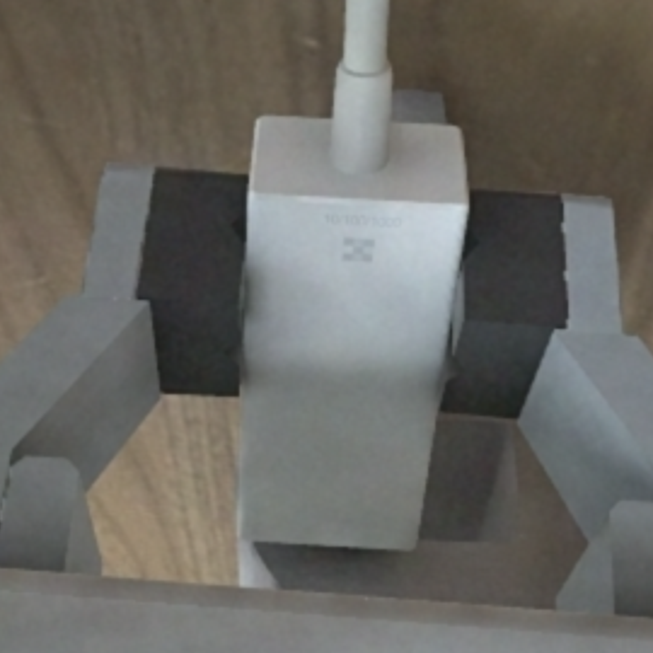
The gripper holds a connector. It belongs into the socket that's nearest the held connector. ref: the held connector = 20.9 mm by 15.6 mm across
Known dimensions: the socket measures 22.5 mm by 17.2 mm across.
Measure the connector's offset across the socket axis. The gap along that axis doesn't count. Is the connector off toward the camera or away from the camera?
toward the camera
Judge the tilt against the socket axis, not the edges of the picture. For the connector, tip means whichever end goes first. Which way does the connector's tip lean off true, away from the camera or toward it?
Toward
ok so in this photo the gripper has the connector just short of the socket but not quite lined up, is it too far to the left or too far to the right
too far to the left
